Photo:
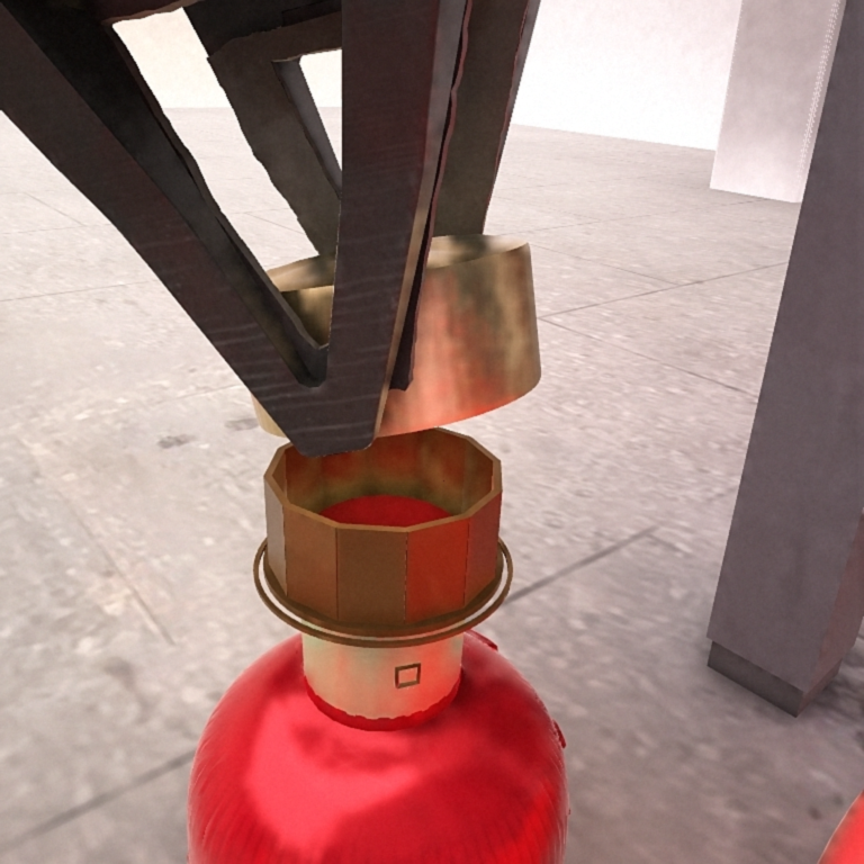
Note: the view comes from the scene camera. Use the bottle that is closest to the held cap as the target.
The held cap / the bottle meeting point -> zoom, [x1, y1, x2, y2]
[140, 190, 650, 700]
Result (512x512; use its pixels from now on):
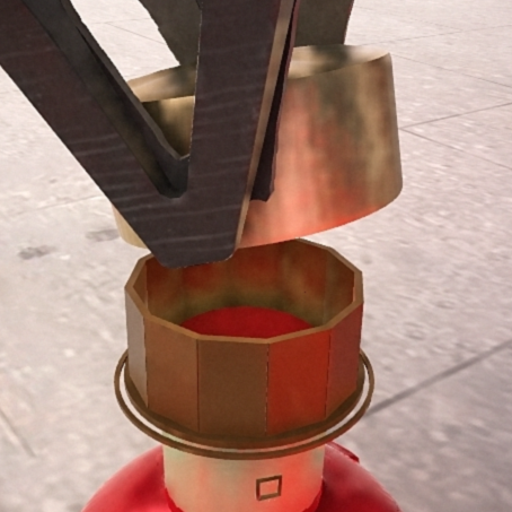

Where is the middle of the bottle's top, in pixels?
x=247, y=278

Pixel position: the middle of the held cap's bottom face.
x=261, y=205

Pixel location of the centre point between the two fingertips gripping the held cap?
x=249, y=195

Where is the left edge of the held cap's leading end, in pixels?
x=120, y=228

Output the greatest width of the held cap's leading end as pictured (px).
288 px

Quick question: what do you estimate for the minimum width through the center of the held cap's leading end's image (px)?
69 px

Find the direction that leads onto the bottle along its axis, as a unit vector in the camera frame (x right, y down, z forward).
[-0.03, 0.90, 0.43]

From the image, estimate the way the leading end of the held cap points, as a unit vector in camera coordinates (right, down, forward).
[0.16, 0.95, 0.29]

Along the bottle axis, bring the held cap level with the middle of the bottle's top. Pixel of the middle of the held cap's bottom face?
x=259, y=281

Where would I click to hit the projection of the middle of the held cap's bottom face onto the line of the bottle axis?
x=247, y=203

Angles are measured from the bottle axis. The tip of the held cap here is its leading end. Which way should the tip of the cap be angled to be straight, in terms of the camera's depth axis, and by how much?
Away from the camera, 9°

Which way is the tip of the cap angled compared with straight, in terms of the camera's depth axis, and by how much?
Toward the camera, 9°

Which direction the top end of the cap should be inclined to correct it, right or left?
It should be inclined to the right.

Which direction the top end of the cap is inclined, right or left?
It is inclined to the left.

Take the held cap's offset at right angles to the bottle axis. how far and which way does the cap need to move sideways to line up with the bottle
2.3 mm left

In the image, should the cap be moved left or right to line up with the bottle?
Left
